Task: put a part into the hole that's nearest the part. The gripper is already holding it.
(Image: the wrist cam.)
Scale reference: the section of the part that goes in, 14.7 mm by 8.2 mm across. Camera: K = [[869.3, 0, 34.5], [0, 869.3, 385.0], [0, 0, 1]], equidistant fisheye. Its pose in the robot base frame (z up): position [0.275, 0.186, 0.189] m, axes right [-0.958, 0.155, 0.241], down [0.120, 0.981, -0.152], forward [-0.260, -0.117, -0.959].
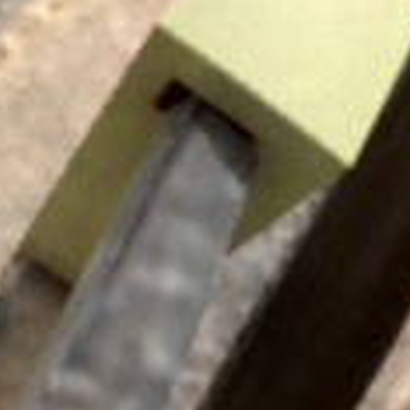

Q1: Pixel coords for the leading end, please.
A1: (214, 130)

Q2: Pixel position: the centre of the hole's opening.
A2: (206, 123)

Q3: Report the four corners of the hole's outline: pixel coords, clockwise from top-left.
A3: (173, 77), (262, 141), (236, 166), (152, 106)

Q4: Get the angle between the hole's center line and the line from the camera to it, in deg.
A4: 54.2°

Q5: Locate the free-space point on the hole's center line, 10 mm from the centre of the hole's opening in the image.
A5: (175, 170)

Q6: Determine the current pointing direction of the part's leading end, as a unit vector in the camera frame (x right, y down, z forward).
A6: [0.41, -0.86, 0.31]

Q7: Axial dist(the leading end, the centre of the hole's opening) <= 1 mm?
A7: yes

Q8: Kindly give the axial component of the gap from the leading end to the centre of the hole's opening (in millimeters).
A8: 0.6 mm

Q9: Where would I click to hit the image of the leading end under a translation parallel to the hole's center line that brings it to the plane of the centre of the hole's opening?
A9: (216, 127)

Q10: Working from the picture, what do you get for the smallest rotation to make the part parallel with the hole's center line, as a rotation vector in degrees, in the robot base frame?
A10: [-3, 3, -7]

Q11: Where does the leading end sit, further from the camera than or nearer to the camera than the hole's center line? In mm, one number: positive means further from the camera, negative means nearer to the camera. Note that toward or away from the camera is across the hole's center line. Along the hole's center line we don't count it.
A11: -0.3

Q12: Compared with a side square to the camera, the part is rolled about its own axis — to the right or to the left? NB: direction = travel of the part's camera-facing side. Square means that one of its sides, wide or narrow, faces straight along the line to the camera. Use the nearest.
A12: right

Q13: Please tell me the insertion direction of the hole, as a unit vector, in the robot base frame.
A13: [-0.67, -0.74, 0.00]

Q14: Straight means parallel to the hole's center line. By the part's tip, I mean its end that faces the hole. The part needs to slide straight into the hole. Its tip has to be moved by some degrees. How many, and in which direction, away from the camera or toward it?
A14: 3.0 degrees, toward the camera.

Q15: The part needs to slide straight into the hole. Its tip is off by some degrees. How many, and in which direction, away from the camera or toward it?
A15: 3.0 degrees, away from the camera.

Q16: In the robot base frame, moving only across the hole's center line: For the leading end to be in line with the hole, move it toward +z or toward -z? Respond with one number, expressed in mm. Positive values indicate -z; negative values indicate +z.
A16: +0.5

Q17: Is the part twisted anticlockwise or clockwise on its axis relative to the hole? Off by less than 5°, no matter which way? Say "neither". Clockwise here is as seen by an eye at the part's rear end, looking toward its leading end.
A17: clockwise

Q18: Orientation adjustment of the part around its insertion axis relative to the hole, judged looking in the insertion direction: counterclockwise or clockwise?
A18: counterclockwise

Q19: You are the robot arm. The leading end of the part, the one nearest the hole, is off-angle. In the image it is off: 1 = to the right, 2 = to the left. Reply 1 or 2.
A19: 2

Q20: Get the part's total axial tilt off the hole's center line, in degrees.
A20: 7.7°
